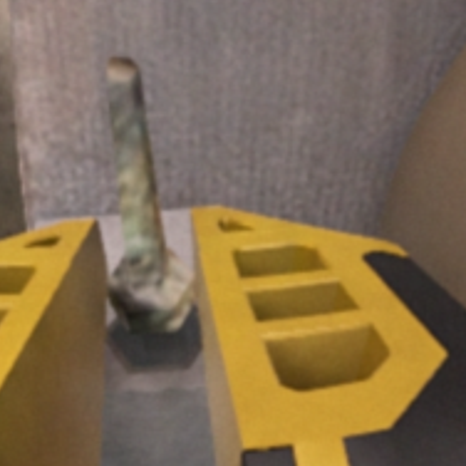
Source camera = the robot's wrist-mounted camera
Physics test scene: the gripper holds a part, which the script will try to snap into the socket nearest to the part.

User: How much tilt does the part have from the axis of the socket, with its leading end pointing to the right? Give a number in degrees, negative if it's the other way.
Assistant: +1.2
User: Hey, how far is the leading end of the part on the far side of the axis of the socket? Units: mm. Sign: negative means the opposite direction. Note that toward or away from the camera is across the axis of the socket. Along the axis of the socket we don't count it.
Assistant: -7
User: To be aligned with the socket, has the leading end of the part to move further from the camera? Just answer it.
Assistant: yes
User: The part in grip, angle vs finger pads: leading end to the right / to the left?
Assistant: right
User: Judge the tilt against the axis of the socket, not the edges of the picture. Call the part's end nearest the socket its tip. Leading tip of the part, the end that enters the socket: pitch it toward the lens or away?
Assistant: Toward the lens
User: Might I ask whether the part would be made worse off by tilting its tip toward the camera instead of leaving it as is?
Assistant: No
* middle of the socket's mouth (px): (158, 331)
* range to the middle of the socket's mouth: 11.9 cm
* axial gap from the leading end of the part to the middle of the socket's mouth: 16 mm
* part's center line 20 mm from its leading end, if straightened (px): (137, 209)
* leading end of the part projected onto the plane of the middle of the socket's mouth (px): (163, 358)
